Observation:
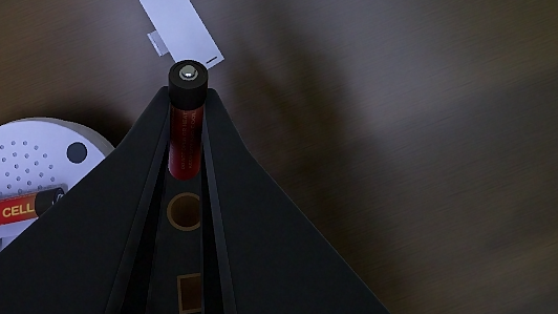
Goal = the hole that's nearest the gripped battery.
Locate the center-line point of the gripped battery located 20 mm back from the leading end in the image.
(186, 128)
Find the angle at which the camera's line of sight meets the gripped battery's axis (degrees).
30
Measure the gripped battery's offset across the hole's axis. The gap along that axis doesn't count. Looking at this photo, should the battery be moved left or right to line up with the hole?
It should be moved right.
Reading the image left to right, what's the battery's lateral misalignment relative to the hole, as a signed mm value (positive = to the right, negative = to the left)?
-2.1 mm
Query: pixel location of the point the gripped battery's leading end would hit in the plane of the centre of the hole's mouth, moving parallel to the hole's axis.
(180, 218)
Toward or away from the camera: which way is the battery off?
Toward the camera
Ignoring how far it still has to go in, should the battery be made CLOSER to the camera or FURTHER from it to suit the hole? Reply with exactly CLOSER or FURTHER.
FURTHER
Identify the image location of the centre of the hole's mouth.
(187, 210)
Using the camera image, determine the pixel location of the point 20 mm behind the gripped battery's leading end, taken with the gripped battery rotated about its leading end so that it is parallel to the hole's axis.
(187, 121)
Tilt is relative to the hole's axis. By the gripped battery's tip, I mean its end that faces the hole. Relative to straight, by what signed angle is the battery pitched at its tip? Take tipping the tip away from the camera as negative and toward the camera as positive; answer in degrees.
-8°
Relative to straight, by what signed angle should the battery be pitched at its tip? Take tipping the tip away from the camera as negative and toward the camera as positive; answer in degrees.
+8°
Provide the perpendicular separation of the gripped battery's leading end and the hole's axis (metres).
0.0036
